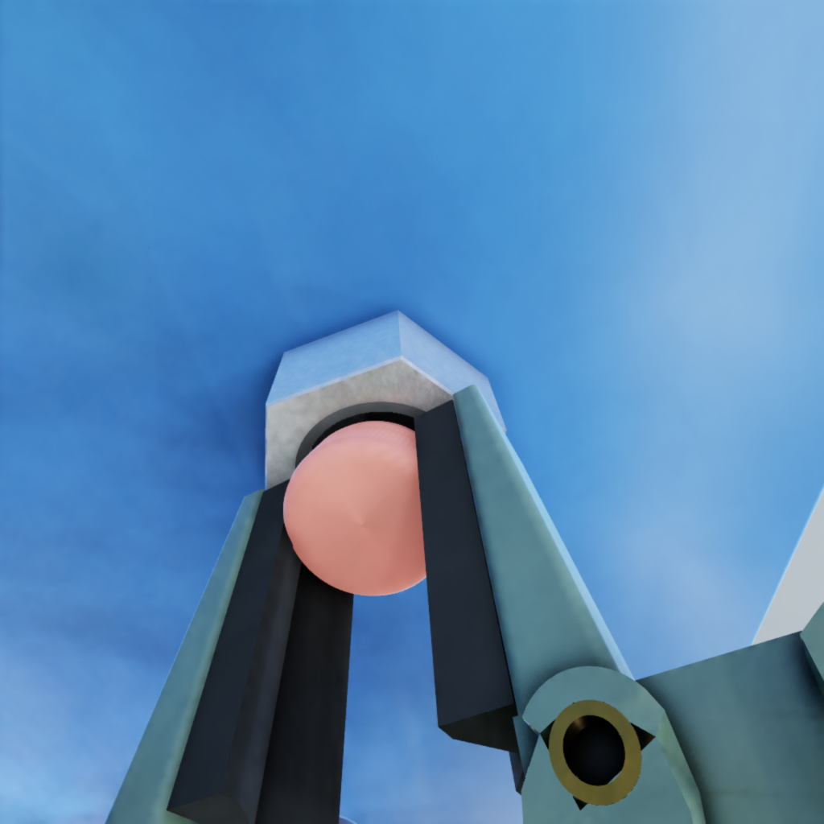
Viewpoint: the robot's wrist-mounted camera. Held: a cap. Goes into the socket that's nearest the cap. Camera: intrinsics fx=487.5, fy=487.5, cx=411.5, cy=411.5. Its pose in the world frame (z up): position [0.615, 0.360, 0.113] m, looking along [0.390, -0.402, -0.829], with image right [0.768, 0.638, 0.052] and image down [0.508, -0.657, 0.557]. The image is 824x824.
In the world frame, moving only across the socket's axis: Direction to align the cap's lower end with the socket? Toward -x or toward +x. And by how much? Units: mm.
1.3 mm +x
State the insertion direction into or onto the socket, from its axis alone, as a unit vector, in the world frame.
[0.00, 0.00, -1.00]
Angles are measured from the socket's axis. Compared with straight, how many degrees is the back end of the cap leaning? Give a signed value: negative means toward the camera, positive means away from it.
-20°
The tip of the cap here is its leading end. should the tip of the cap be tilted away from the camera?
no
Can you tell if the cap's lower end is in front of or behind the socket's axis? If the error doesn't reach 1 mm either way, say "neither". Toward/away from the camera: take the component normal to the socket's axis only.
in front
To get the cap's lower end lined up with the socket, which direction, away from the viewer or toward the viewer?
away
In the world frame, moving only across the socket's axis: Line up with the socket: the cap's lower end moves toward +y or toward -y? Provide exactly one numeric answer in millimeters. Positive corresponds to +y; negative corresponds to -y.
-1.6
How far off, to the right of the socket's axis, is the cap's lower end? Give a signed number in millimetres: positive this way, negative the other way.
0.0
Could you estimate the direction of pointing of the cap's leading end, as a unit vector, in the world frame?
[0.36, -0.15, -0.92]
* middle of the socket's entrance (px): (380, 472)
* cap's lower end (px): (380, 489)
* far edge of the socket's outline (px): (380, 524)
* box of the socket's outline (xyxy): [306, 412, 453, 523]
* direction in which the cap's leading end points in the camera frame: [0.13, -0.24, 0.96]
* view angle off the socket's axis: 41°
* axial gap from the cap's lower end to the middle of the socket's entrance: 7.2 mm
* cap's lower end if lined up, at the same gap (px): (380, 497)
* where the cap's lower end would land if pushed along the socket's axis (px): (380, 464)
